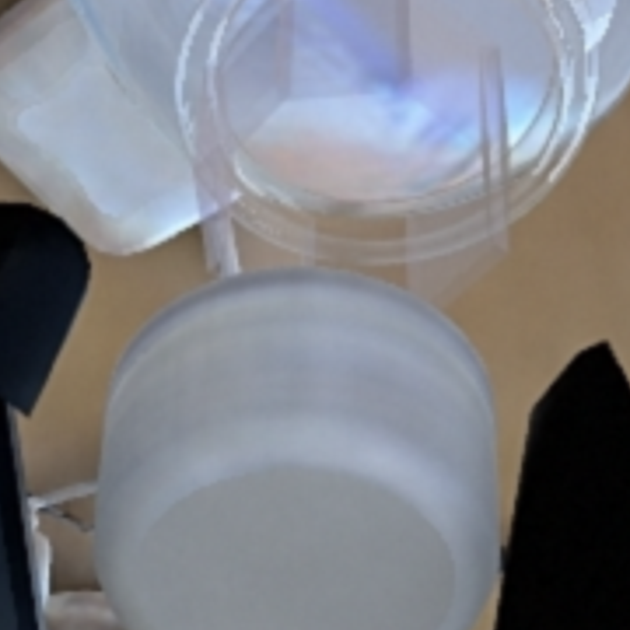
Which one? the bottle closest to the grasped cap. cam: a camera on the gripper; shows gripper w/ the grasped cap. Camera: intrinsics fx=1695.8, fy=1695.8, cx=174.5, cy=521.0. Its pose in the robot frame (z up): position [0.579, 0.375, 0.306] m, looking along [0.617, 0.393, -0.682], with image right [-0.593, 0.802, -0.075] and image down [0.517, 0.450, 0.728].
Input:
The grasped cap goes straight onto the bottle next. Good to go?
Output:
Not yet. Shift the grasped cap 3.7 mm to the right and 14.4 mm toward the viewer. Then slide it straight on.

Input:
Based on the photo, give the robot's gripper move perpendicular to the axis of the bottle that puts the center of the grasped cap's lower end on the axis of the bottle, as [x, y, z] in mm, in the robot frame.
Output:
[-13.5, -6.2, 0.0]

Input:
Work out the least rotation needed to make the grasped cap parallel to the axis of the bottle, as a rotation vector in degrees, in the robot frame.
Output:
[0, 1, 0]

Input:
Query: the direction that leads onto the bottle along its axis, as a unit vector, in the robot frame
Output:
[0.00, 0.00, -1.00]

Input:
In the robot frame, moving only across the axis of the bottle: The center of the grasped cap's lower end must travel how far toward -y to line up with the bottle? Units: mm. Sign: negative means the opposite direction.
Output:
6.2
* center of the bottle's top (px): (352, 213)
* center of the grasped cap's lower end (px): (298, 416)
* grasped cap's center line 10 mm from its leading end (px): (295, 508)
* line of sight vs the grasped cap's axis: 42.6 degrees
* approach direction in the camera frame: [0.07, -0.73, 0.68]
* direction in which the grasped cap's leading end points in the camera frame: [0.07, -0.72, 0.69]
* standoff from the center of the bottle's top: 6.7 mm
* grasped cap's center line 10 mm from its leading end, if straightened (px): (295, 509)
